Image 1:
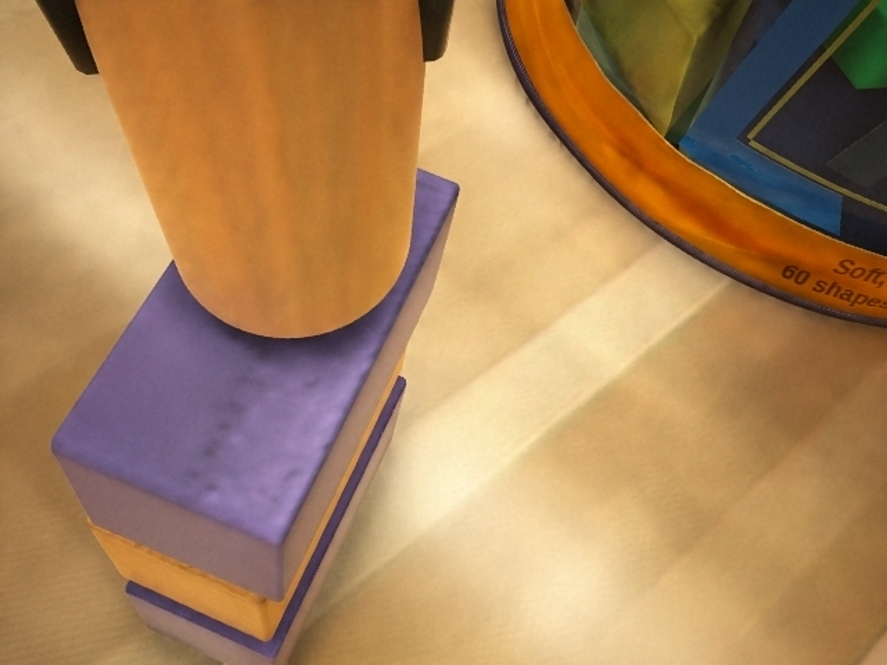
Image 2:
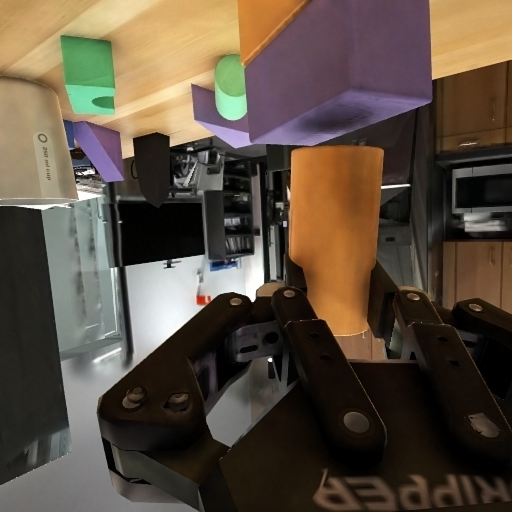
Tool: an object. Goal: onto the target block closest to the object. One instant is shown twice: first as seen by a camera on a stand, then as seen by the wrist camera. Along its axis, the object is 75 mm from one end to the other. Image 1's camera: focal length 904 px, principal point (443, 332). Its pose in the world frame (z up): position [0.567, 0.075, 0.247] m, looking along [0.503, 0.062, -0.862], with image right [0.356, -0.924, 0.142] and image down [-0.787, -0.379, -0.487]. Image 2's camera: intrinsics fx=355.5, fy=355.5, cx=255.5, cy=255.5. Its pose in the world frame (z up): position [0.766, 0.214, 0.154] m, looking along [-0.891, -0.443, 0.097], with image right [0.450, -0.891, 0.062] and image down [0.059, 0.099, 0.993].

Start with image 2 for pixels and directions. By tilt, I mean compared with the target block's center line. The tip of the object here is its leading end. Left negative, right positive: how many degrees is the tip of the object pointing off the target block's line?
5°
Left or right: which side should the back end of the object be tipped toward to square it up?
Right
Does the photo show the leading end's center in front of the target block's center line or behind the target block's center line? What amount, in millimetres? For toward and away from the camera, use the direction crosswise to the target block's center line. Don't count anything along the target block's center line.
in front, 4.8 mm
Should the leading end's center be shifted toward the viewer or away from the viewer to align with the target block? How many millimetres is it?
away, 4.8 mm
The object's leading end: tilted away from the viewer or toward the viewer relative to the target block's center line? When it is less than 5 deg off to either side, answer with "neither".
neither
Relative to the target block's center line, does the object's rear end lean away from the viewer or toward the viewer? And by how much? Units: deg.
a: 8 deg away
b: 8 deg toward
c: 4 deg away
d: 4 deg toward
c
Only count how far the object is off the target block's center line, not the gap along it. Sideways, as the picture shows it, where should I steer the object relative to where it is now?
Further left
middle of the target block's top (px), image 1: (278, 297)
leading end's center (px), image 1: (293, 230)
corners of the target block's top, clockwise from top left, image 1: (273, 106), (463, 182), (284, 546), (43, 442)
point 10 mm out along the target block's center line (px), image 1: (277, 264)
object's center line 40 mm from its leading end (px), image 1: (269, 61)
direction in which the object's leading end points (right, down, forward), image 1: [-0.08, 0.41, 0.91]
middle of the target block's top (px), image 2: (326, 126)
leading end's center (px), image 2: (336, 150)
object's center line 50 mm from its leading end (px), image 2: (330, 265)
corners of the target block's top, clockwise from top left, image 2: (248, 144), (351, 91), (434, 102), (312, 146)
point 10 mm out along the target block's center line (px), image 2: (327, 150)
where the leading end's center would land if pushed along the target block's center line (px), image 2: (335, 122)
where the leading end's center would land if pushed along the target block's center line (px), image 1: (293, 269)
